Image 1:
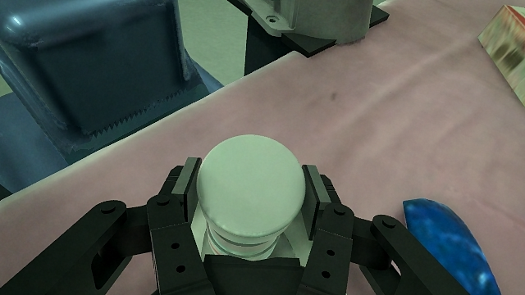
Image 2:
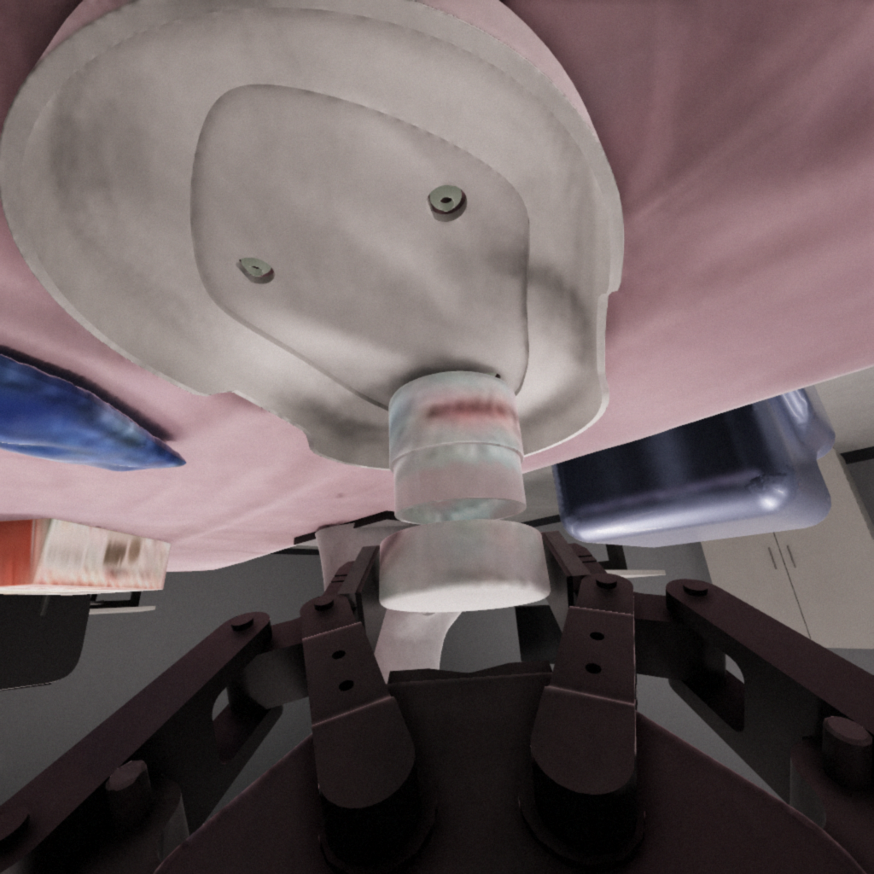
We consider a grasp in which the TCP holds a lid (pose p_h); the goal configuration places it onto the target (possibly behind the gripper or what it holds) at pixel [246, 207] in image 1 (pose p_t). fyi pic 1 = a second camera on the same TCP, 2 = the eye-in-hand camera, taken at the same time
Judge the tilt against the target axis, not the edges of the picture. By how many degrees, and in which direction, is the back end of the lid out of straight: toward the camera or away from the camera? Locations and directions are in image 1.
7°, toward the camera

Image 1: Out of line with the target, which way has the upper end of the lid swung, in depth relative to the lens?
Toward the lens

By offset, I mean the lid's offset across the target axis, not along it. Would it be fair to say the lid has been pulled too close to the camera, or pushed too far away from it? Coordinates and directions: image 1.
pushed

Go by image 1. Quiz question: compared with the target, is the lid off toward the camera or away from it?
Away from it

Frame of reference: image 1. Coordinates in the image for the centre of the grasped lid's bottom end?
[249, 193]

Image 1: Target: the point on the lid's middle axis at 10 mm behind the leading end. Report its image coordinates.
[251, 186]

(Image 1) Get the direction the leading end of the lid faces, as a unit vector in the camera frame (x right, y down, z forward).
[-0.10, 0.48, 0.87]

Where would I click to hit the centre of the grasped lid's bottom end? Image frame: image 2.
[460, 543]

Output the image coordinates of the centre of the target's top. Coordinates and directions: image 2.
[460, 513]

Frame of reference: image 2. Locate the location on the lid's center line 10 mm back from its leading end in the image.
[462, 573]

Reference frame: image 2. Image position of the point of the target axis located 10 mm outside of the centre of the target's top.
[462, 543]

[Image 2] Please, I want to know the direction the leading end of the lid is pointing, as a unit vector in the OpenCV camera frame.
[-0.05, -0.88, 0.48]

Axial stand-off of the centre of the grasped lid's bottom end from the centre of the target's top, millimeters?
10 mm

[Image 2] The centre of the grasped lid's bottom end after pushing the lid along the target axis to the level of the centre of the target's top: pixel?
[458, 516]

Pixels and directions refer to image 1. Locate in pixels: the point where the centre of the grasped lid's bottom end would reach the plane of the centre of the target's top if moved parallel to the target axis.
[248, 200]

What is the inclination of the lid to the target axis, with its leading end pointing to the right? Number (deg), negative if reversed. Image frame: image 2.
0
